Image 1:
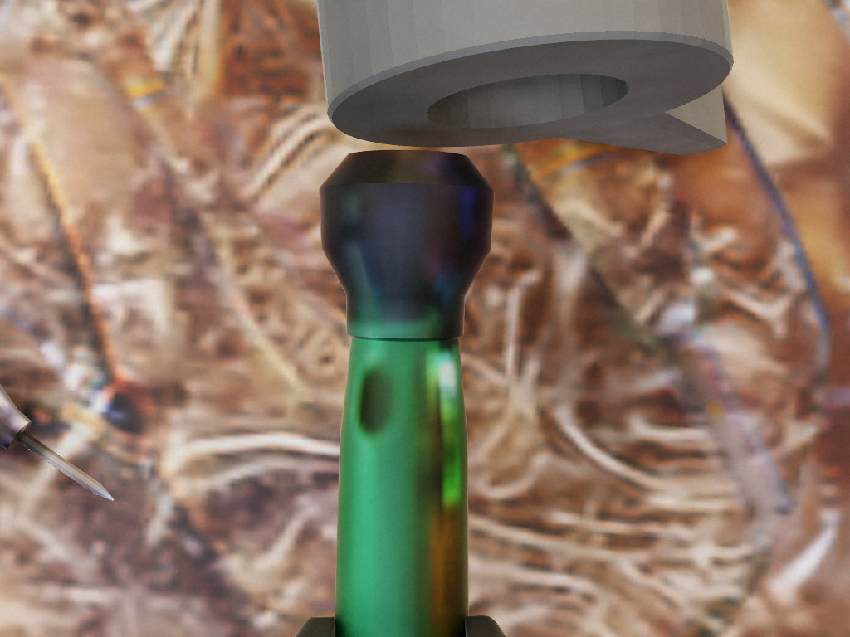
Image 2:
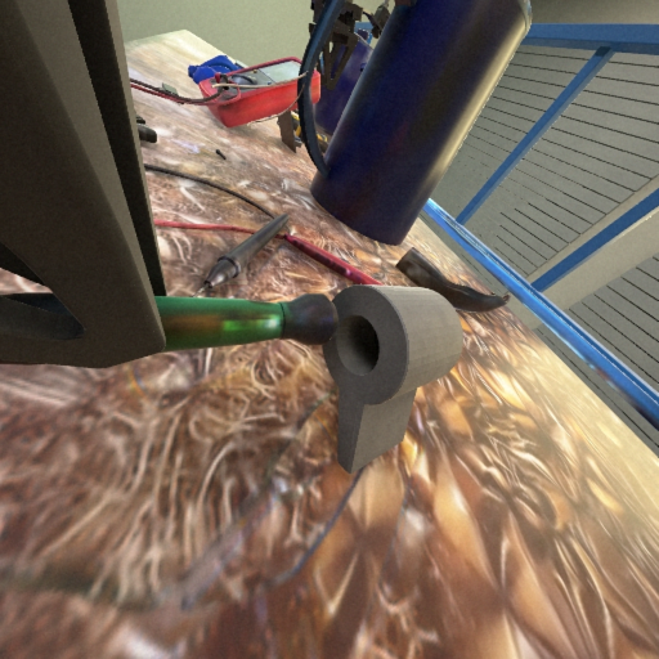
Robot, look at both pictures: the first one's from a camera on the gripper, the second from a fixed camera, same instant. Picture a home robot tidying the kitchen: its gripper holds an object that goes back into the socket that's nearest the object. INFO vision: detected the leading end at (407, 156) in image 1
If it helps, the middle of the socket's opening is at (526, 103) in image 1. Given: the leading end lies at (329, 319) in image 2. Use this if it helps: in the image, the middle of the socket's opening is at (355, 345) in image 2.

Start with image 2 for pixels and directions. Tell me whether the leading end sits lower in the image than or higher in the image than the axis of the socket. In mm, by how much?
10.8 mm higher

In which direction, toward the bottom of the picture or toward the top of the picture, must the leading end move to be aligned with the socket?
down

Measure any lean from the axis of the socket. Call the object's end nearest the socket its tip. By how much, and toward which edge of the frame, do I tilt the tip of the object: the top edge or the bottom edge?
2° toward the top edge

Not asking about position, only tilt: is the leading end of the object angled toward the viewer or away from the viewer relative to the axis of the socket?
toward

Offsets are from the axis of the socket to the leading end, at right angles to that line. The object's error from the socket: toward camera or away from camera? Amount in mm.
Away from camera, 8.3 mm.

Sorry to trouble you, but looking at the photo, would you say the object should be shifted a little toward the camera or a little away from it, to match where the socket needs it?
toward

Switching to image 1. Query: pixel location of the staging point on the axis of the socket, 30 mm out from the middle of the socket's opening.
(554, 375)

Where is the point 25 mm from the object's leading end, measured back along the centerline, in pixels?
(404, 382)

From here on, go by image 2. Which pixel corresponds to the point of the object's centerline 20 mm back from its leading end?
(277, 320)

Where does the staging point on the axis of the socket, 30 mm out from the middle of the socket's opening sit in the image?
(279, 358)

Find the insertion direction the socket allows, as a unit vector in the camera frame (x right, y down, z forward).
[0.79, -0.08, 0.60]

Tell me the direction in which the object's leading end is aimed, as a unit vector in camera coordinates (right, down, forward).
[0.87, -0.05, 0.49]

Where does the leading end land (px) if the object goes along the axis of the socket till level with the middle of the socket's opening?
(337, 318)

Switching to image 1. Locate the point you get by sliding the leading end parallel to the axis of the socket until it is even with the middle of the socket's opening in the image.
(403, 116)

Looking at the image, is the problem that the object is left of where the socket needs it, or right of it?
It's left of it.

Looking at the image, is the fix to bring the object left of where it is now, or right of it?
The fix is to bring it right.
